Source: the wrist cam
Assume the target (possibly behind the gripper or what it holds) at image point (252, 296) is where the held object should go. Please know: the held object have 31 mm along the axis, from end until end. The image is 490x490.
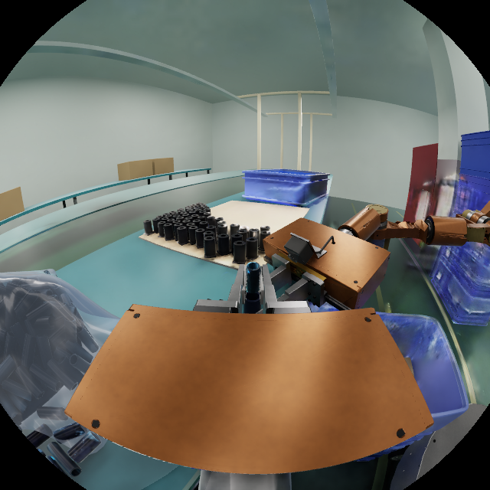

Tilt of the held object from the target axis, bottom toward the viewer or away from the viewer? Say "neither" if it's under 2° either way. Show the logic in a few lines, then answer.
Bottom at (253,289)
30 mm back along its center line: (253,266)
If it were straight, that would be at (253,263)
The difference has a component of 3.1 px toward the viewer
At about 0.54 px/mm, that's 3.1 / 0.54 = 5.7 mm
Its tail end leans asin(5.7 / 30) = 11° that way, so its bottom points away from the viewer
Answer: Away

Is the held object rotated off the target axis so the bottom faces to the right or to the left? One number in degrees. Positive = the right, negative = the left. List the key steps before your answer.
Bottom at (253,289)
30 mm back along its center line: (253,266)
If it were straight, that would be at (253,263)
The difference has a component of 0.4 px to the left
At about 1.1 px/mm, that's 0.4 / 1.1 = 0.4 mm
Its tail end leans asin(0.4 / 30) = 1° that way, so its bottom points to the right
Answer: 1
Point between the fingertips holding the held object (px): (253,271)
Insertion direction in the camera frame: [0.00, 0.91, 0.41]
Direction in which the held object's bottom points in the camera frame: [0.02, 0.82, 0.57]
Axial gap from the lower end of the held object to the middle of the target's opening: 8.8 mm
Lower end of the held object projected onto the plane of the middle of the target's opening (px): (252,295)
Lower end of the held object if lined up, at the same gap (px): (252,289)
